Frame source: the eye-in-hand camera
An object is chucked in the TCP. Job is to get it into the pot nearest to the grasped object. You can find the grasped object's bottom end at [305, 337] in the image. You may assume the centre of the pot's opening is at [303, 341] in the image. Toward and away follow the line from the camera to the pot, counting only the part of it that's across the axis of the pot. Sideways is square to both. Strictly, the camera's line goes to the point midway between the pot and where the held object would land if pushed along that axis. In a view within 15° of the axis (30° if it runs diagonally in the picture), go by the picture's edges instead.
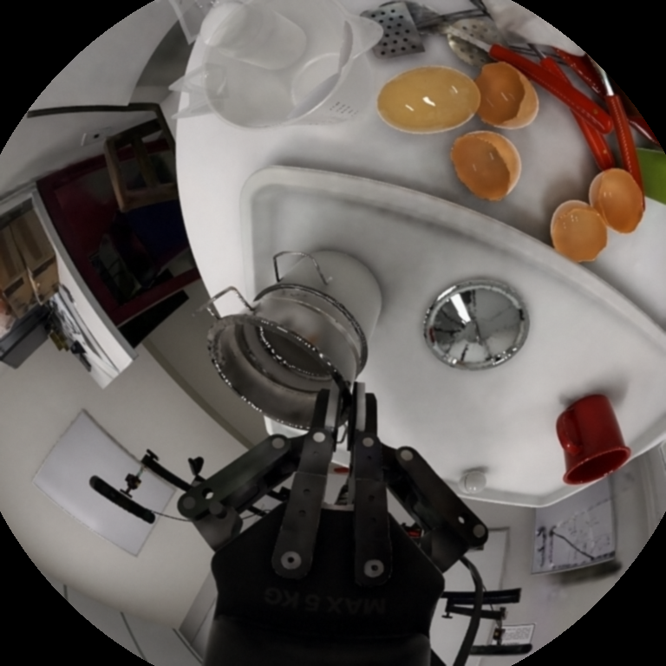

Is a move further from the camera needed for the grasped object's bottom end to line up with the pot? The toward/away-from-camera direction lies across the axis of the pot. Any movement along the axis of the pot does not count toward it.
yes
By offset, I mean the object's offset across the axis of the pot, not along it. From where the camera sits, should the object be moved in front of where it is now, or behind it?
behind
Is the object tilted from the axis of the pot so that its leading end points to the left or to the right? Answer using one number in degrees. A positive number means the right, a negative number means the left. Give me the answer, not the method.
+1
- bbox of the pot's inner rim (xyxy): [252, 288, 362, 383]
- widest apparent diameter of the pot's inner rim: 121 px
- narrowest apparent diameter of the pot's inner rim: 81 px
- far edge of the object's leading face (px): [287, 365]
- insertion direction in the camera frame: [0.33, -0.61, 0.72]
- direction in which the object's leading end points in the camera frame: [0.34, -0.61, 0.72]
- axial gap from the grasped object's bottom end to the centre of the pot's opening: 3 mm
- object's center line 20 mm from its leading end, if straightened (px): [292, 357]
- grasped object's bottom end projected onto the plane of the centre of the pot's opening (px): [307, 334]
